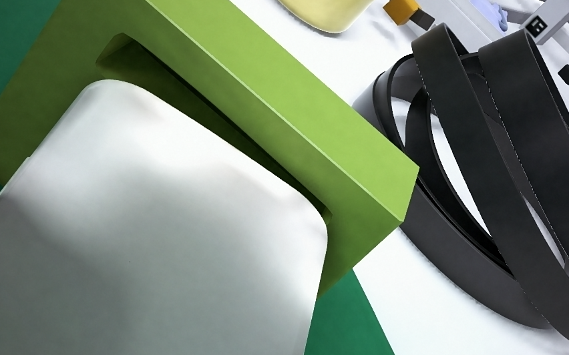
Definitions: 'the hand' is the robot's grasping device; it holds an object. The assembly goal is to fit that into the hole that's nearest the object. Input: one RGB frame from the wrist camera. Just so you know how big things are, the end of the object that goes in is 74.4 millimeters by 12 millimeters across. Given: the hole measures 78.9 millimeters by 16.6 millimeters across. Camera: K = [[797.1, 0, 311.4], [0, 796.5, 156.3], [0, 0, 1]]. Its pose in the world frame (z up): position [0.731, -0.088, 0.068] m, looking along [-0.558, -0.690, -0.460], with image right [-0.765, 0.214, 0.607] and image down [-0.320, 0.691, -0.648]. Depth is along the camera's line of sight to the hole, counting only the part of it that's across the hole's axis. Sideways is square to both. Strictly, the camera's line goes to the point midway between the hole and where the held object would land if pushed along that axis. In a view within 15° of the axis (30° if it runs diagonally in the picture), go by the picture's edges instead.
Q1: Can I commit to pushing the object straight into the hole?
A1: No. Tilt the object's tail end 11 degrees left and 5 degrees to the near side, pivoting on its leading end. Shift the object 2 mm left and 3 mm to the far side. Then push it straight in.
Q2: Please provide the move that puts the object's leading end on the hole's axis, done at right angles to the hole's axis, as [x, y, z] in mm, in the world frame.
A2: [1.8, -1.2, -2.7]
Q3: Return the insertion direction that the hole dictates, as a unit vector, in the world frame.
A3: [-0.55, -0.83, 0.00]
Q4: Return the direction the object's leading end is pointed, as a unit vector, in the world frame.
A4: [-0.38, -0.92, 0.09]
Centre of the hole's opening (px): (215, 140)
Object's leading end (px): (215, 151)
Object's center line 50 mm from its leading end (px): (158, 282)
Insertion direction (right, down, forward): [0.24, -0.40, 0.88]
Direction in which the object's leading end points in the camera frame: [0.15, -0.57, 0.80]
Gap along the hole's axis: 9 mm
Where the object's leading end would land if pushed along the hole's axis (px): (226, 138)
